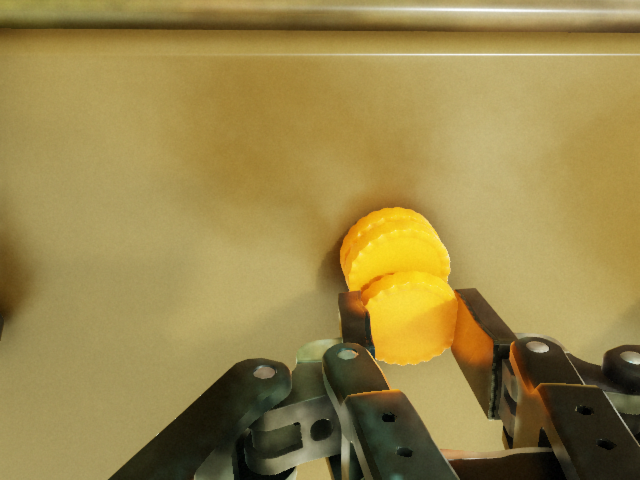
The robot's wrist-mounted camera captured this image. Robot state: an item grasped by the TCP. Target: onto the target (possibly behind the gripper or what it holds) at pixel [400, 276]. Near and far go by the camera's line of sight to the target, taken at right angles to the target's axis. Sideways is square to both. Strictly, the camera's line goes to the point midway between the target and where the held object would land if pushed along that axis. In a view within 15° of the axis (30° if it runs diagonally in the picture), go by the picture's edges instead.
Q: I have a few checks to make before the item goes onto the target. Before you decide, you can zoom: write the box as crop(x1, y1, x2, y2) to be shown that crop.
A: crop(280, 170, 550, 440)
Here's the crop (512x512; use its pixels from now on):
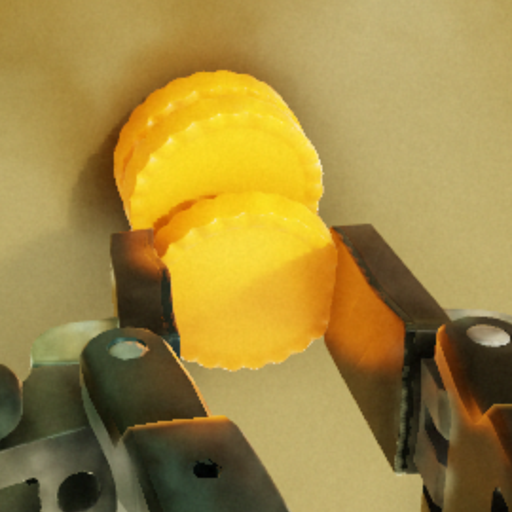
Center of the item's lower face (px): (238, 270)
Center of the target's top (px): (228, 201)
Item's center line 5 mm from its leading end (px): (243, 290)
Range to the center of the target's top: 16.8 cm
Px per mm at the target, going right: 6.3
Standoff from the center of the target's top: 2.7 mm
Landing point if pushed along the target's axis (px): (233, 260)
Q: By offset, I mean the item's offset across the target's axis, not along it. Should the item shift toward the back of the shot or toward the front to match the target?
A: Toward the front
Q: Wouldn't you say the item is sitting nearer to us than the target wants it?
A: No
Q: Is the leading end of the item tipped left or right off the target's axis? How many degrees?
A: Right, 7°
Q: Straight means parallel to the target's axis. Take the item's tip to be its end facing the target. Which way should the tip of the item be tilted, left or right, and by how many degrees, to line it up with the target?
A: Left, 7 degrees
